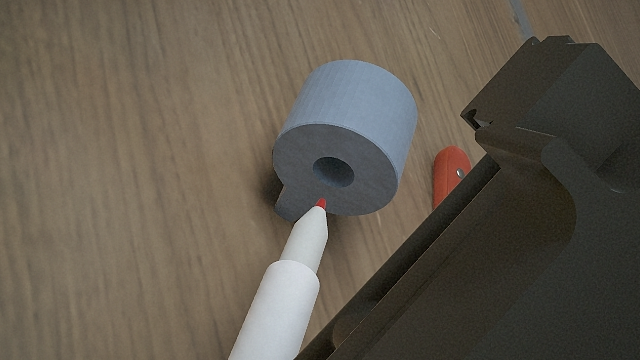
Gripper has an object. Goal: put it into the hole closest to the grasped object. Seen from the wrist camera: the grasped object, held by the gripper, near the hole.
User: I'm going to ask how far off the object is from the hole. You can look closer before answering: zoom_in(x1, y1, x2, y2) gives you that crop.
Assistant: zoom_in(230, 90, 450, 310)
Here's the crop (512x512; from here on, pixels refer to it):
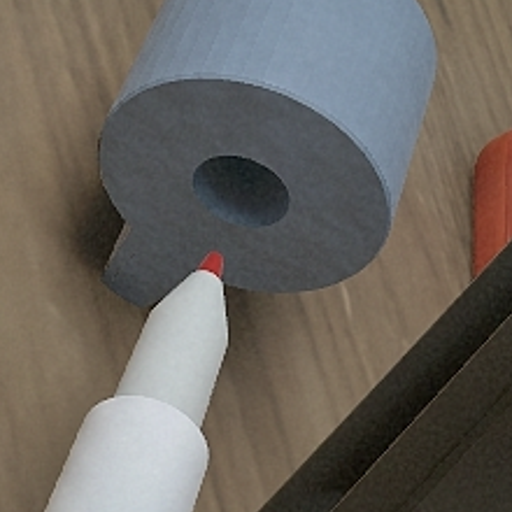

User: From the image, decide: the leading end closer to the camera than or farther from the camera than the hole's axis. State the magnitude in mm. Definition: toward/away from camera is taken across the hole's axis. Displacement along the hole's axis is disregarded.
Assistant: 0 mm

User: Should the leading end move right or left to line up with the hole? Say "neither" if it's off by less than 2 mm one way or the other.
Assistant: neither

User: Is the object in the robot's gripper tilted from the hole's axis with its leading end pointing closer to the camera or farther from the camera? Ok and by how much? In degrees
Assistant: 11.7° farther

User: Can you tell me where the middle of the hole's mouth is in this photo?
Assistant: (240, 192)

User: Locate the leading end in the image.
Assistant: (216, 254)

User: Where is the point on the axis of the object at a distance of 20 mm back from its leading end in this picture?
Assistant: (181, 346)

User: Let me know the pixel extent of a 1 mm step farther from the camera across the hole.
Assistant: 4.6

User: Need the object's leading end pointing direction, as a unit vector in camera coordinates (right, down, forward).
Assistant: [0.23, -0.57, 0.79]

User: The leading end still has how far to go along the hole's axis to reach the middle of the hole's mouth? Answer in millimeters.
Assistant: 12 mm

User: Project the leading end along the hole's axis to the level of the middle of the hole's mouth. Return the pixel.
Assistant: (240, 193)

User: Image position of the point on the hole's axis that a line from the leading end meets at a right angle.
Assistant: (217, 253)

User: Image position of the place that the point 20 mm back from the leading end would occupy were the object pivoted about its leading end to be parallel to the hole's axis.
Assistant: (173, 365)
